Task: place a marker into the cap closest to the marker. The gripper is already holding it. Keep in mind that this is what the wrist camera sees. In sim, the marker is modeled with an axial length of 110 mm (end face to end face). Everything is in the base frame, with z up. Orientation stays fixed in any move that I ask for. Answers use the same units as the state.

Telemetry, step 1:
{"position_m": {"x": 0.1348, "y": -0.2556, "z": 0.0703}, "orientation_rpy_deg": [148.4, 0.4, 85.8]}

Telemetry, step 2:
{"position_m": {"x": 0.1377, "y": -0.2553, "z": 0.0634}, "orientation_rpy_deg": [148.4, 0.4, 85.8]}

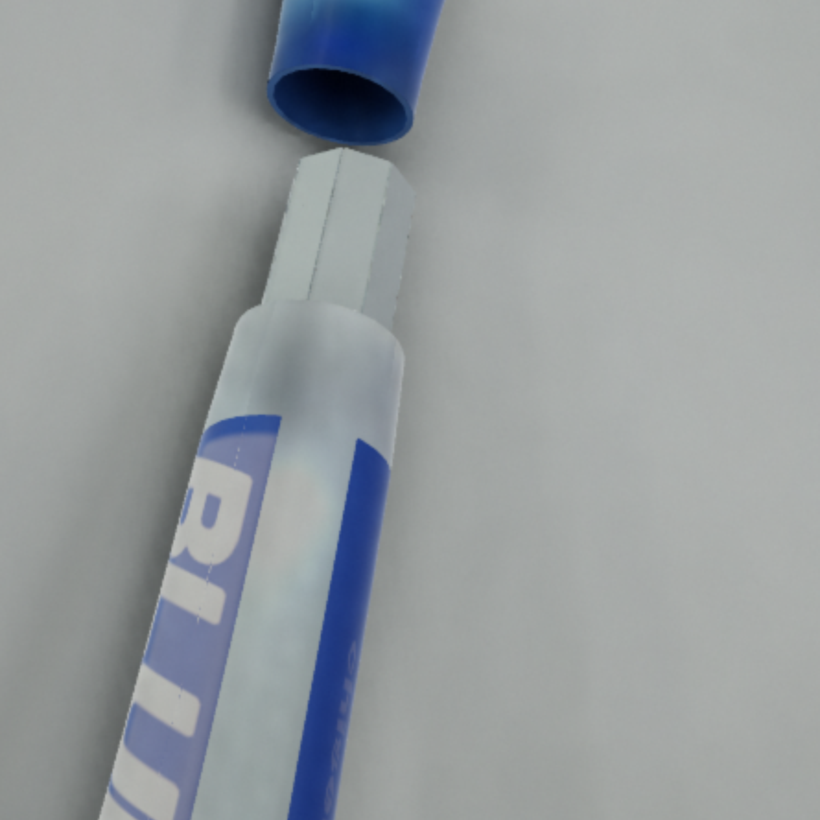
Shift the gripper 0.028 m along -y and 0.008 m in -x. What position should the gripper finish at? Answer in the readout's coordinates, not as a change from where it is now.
{"x": 0.1297, "y": -0.2833, "z": 0.0634}
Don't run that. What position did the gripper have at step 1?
{"x": 0.1348, "y": -0.2556, "z": 0.0703}
